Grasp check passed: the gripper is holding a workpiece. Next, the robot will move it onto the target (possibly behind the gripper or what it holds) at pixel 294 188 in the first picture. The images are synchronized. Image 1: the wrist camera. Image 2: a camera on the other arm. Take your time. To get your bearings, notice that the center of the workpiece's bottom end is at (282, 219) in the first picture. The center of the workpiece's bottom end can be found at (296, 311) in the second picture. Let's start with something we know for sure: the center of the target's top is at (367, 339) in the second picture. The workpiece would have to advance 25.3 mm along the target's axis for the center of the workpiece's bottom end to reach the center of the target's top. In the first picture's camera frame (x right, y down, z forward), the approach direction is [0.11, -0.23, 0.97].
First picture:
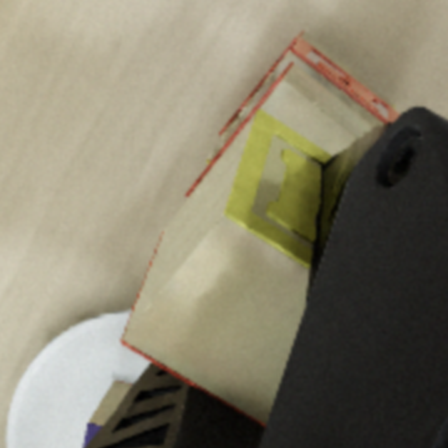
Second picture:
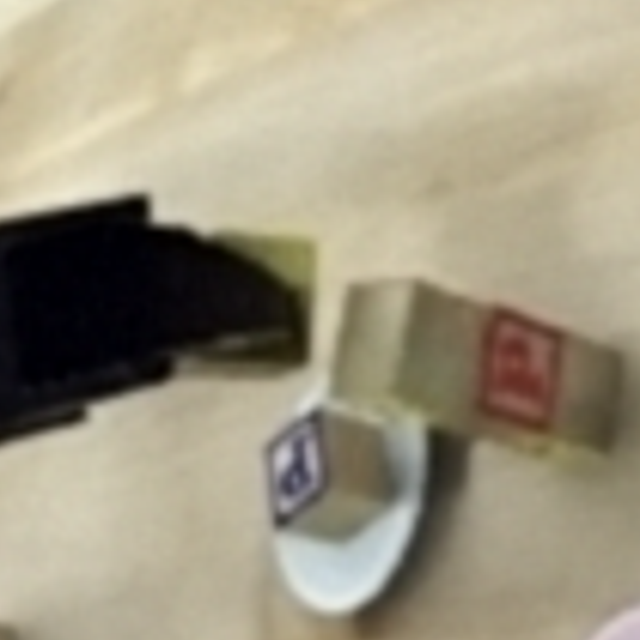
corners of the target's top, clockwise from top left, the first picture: (280, 74), (410, 179), (309, 297), (182, 196)

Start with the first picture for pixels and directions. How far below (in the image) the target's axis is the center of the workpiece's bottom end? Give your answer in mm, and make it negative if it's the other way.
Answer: 0.0
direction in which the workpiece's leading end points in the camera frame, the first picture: [0.16, -0.56, 0.81]
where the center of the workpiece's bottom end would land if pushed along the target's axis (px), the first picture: (293, 188)
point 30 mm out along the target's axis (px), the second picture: (282, 307)
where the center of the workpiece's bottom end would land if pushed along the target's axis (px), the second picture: (367, 338)

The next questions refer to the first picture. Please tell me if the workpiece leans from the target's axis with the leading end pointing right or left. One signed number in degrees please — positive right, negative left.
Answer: 4
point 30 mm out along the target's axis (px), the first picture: (281, 225)

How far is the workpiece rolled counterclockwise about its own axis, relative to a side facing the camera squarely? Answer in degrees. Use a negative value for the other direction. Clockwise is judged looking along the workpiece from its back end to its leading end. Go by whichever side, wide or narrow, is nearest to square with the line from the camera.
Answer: -22

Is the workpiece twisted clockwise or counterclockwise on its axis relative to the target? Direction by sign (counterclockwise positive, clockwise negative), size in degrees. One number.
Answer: 3

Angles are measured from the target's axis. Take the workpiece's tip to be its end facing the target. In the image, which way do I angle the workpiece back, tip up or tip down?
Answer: Tip down

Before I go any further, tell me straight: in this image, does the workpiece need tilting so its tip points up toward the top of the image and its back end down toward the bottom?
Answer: No
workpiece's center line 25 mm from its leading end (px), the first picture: (258, 315)

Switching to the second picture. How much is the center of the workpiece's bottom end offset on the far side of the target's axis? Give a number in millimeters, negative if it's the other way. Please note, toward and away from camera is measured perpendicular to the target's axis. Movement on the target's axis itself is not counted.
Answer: 0.2
